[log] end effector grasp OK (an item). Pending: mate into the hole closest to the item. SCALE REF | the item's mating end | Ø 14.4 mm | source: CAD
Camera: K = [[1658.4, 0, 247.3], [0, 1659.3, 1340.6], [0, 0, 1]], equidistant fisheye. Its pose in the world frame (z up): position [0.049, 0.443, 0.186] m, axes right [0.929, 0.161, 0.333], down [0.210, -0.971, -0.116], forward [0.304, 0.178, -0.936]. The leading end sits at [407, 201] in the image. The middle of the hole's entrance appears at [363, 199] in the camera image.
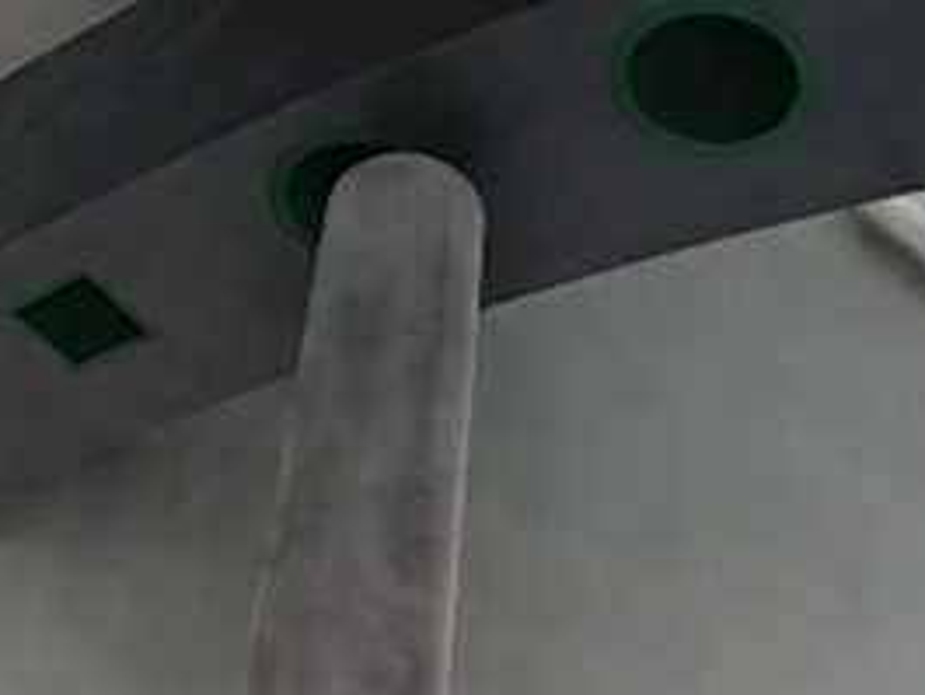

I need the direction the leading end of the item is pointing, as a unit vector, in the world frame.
[0.00, 1.00, -0.09]
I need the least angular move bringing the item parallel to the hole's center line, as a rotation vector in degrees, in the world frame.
[5, 0, 1]
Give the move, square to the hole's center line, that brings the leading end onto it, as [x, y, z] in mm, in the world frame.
[-2.2, 0.0, -7.1]
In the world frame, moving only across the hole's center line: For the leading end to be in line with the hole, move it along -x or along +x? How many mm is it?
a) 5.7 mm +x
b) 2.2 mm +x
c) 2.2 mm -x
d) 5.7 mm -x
c
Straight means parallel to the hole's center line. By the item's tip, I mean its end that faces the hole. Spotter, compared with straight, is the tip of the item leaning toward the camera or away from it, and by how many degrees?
Away from the camera, 5°
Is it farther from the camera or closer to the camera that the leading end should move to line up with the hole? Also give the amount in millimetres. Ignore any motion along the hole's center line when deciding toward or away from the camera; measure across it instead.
6.2 mm farther
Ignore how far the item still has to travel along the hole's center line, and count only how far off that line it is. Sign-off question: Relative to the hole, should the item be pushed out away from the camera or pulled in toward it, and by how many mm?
Out away from the camera, 6.2 mm
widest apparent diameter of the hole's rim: 157 px
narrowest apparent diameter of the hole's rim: 110 px
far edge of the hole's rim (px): [354, 252]
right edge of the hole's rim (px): [441, 212]
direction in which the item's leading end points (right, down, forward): [0.13, -0.96, 0.26]
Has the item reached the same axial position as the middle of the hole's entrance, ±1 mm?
no
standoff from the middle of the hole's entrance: 6.5 mm
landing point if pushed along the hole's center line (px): [413, 161]
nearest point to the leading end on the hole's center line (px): [355, 239]
